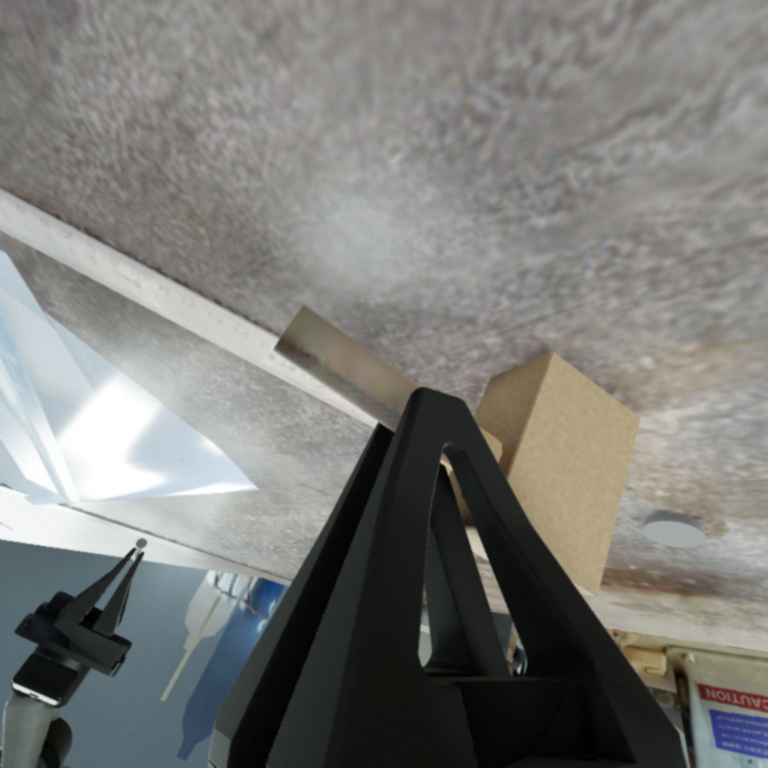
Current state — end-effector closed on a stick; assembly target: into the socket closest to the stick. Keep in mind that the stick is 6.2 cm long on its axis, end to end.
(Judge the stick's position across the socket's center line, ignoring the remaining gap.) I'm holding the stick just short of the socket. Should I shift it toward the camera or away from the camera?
I should shift it away from the camera.
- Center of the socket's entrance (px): (479, 476)
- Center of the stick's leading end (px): (484, 461)
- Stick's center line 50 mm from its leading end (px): (329, 356)
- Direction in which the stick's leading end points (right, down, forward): [0.81, 0.55, 0.21]
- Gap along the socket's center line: 5 mm
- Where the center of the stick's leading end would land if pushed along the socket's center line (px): (498, 470)
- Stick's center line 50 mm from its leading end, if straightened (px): (328, 357)
